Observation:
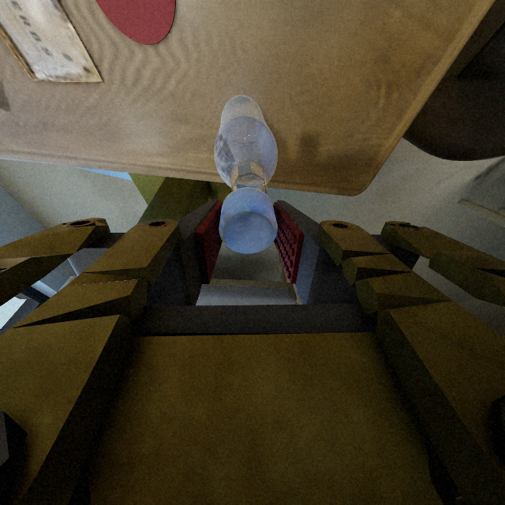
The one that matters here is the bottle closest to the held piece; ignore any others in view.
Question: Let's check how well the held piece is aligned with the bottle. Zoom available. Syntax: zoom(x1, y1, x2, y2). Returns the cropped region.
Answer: zoom(190, 150, 300, 260)
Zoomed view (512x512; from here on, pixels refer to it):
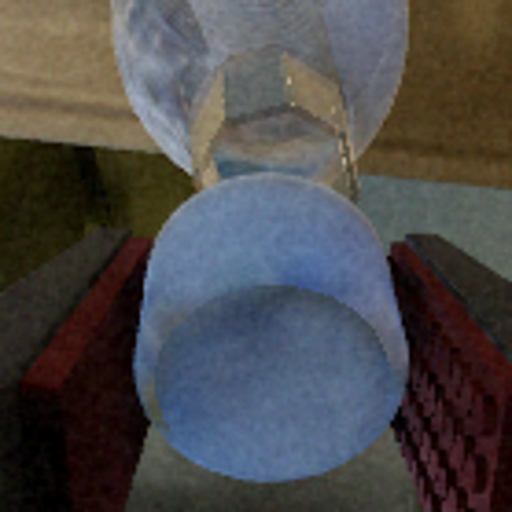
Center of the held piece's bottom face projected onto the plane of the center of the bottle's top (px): (261, 187)
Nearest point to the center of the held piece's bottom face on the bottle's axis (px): (287, 289)
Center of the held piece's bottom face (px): (268, 288)
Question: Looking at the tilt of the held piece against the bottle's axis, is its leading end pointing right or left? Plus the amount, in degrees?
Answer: 0°
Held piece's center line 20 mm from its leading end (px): (272, 376)
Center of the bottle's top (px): (278, 188)
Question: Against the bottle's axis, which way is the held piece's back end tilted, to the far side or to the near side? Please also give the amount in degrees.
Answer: Near side, 6°
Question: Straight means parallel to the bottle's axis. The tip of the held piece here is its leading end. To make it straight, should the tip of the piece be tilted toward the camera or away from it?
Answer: The tip should be tilted 6° toward the camera.
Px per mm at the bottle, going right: 6.4
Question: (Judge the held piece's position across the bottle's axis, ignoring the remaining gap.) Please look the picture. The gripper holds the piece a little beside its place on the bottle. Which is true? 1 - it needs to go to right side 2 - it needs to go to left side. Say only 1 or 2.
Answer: 1
